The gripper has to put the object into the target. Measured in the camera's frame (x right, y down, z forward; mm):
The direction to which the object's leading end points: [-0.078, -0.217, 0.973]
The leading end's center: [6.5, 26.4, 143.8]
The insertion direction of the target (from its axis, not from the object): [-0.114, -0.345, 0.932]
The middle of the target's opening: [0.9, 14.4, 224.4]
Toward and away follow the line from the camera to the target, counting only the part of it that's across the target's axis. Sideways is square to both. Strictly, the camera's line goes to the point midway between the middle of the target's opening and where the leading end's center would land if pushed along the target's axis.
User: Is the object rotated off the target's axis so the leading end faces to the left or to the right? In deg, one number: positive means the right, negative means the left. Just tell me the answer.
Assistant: 0
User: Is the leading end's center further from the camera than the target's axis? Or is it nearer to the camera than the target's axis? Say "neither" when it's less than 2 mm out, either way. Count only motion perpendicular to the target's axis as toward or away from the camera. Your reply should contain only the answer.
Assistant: nearer
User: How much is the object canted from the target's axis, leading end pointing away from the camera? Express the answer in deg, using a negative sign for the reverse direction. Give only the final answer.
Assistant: 8
